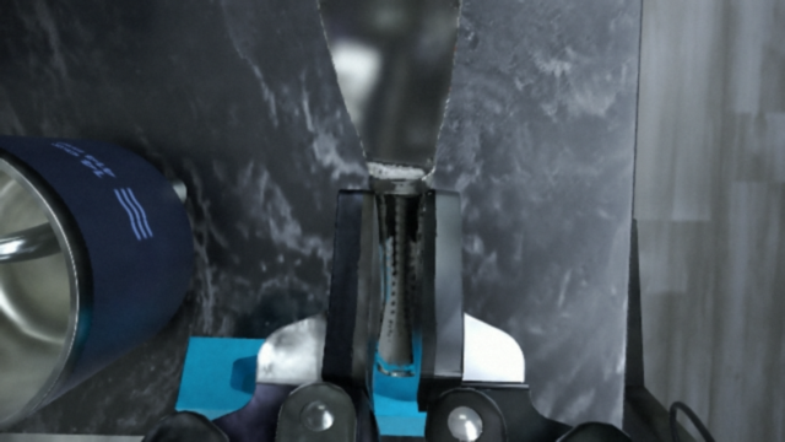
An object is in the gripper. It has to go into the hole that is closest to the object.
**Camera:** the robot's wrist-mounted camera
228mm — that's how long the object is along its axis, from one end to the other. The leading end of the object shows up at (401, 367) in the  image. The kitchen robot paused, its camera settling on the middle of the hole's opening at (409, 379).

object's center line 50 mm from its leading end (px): (401, 307)
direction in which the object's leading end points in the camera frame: [0.01, 0.51, 0.86]
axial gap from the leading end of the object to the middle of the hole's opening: 18.2 mm
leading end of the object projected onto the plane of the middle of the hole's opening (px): (401, 384)
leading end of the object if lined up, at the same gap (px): (409, 363)
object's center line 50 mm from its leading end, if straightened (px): (399, 308)
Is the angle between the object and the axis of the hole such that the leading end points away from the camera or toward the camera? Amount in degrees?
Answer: 0°
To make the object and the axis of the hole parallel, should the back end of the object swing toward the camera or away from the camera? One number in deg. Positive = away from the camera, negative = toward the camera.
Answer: 0
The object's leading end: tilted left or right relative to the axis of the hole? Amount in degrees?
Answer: left, 1°
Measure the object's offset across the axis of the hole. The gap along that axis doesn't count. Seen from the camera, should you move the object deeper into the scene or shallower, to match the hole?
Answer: Deeper
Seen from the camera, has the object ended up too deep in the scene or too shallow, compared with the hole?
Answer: Too shallow
